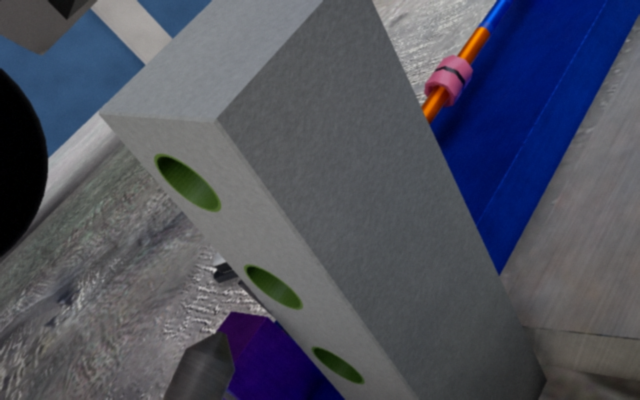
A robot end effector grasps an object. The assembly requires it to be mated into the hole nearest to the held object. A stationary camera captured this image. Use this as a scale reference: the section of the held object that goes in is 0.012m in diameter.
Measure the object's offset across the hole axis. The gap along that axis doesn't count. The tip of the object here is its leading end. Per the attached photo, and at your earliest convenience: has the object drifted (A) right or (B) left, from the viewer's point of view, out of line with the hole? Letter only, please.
B
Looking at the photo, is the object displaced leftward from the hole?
Yes
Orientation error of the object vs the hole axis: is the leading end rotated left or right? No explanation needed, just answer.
left
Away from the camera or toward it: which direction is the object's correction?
Toward the camera.
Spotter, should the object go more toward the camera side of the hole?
Yes
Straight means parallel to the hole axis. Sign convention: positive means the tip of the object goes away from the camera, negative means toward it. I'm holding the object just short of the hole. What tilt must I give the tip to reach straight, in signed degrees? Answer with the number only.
1.7
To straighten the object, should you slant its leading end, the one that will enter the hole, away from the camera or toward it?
away
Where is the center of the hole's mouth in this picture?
(273, 287)
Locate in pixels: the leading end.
(222, 332)
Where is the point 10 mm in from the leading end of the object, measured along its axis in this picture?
(203, 374)
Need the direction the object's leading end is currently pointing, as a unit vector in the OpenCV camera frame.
[0.36, -0.85, 0.39]
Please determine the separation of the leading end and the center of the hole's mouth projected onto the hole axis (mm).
13 mm
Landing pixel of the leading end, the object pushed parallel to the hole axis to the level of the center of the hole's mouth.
(255, 288)
